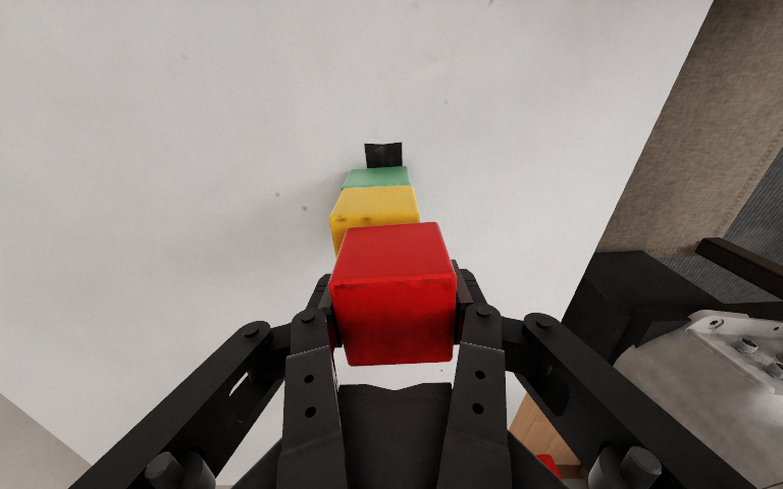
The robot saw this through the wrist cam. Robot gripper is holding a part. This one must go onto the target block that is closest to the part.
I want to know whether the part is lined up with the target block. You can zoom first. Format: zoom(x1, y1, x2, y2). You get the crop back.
zoom(270, 100, 520, 350)
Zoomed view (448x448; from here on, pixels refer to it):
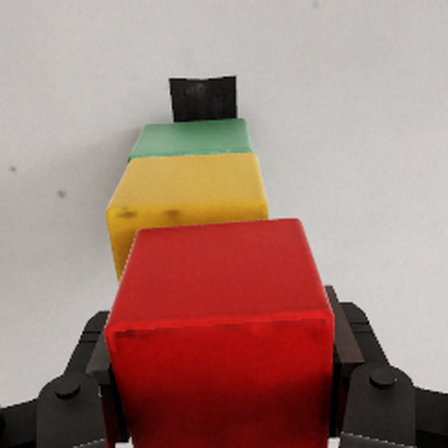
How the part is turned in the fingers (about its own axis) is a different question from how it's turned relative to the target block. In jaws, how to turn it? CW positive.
+2°
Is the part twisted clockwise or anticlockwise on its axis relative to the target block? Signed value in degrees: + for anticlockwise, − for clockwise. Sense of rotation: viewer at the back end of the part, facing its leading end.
2
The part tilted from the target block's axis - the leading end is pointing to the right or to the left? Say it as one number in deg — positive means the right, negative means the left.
0
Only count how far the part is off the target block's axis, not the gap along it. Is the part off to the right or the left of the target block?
It's off to the right.
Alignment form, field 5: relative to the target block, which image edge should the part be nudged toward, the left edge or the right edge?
Left edge
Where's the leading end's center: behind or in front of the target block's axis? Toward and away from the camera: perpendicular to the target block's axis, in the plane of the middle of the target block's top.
behind
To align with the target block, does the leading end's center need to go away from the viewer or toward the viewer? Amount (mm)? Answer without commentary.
2.8 mm toward
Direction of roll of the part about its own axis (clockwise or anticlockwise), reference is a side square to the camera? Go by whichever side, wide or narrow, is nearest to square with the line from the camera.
anticlockwise
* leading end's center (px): (224,289)
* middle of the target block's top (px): (191,277)
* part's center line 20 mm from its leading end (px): (224,331)
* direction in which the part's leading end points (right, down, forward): [0.01, -0.50, 0.86]
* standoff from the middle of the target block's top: 2.2 mm
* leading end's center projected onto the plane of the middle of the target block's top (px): (224,285)
